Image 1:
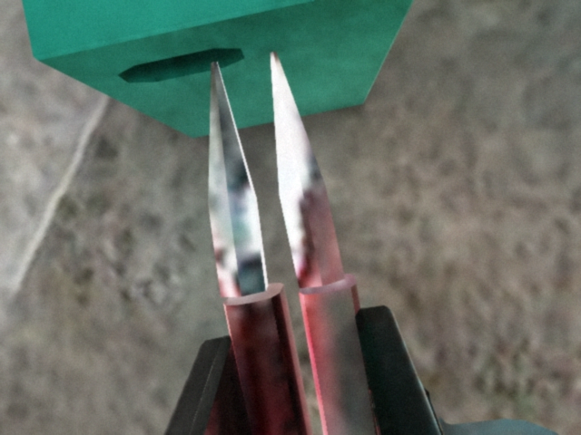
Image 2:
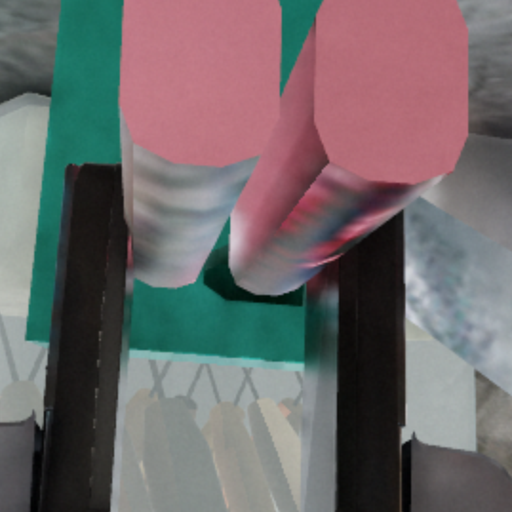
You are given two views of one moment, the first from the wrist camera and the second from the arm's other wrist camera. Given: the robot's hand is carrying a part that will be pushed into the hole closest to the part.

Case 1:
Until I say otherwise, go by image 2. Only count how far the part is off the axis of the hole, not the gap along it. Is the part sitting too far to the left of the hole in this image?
Yes

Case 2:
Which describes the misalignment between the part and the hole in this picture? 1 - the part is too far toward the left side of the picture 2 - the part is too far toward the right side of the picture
1
